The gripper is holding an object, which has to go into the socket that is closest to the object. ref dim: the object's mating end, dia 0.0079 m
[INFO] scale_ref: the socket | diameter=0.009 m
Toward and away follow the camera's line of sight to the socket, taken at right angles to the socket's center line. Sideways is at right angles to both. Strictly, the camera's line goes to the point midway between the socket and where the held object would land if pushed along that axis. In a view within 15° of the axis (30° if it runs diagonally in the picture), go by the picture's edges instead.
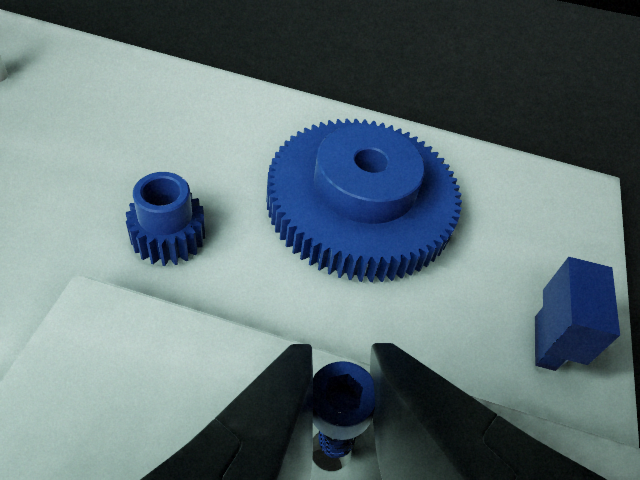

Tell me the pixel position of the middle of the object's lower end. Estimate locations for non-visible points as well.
[336, 439]
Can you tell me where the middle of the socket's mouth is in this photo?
[330, 449]
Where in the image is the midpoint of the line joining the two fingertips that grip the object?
[335, 370]
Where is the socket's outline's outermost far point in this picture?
[338, 430]
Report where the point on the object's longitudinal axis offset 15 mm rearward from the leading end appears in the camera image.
[339, 416]
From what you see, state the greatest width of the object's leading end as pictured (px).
37
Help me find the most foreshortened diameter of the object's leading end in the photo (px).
36
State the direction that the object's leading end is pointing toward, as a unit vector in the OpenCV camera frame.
[-0.02, 0.59, 0.81]
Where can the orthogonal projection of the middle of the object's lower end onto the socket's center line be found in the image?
[332, 445]
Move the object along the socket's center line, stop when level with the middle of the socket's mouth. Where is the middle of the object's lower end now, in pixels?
[335, 443]
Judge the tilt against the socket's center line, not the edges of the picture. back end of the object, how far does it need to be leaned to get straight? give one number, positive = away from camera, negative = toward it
+4°
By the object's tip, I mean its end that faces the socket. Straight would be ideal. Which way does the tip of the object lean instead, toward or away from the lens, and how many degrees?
Away from the lens, 4°
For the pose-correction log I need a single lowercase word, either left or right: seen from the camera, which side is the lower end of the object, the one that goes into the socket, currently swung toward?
right
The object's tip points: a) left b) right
b
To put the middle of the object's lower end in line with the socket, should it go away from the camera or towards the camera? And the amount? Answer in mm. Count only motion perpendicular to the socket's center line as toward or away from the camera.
2 mm towards
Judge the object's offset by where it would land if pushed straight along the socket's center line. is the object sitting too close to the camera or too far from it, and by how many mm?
too far from the camera, 2 mm
